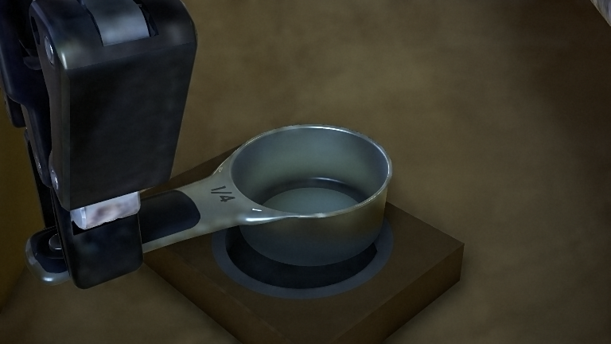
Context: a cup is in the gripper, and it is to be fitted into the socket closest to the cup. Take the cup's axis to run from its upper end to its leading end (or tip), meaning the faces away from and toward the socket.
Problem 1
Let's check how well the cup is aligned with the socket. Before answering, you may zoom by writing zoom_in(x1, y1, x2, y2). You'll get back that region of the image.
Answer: zoom_in(210, 74, 480, 344)
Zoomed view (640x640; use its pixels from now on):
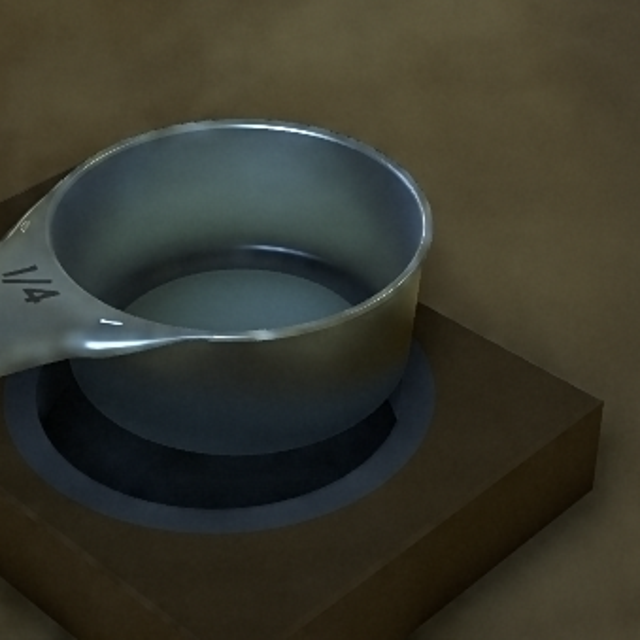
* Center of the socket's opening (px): (218, 384)
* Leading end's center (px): (238, 350)
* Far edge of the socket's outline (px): (217, 279)
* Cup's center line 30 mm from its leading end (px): (235, 192)
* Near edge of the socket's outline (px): (220, 509)
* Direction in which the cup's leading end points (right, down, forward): [0.02, 0.83, 0.56]

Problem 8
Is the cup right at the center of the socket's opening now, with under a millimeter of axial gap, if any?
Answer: Yes
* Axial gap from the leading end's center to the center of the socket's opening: 0.2 mm
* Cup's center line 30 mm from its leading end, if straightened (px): (236, 191)

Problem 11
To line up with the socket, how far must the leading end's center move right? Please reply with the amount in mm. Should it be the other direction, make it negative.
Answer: -3.2

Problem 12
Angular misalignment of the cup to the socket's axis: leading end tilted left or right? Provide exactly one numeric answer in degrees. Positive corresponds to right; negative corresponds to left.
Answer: 0.3

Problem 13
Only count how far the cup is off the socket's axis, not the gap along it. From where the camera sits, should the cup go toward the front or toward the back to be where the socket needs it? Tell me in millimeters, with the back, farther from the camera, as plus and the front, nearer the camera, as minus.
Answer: -8.3 mm
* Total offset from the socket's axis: 9.0 mm
